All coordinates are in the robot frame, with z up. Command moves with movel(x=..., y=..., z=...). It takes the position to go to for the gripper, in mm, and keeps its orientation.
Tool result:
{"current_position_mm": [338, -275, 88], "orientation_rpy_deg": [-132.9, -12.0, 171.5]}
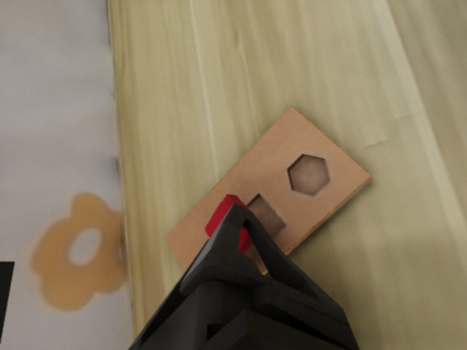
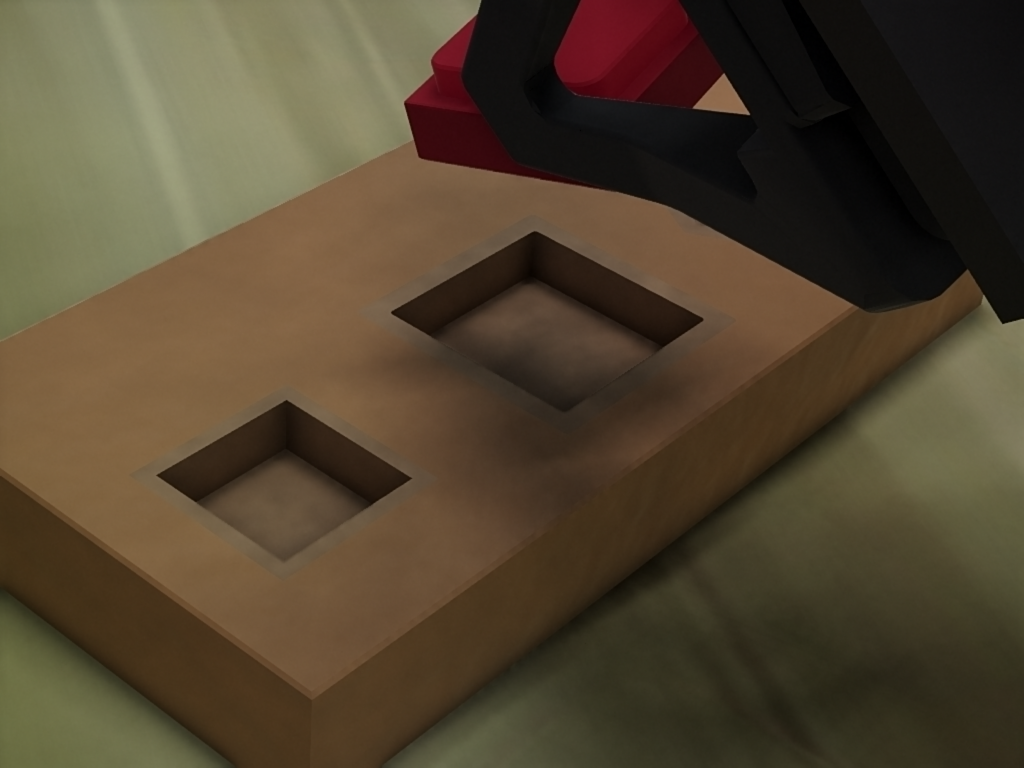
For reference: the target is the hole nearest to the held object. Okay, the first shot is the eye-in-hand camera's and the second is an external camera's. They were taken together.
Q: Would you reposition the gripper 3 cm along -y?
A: movel(x=338, y=-305, z=88)
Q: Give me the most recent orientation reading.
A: [-132.9, -12.0, 171.5]
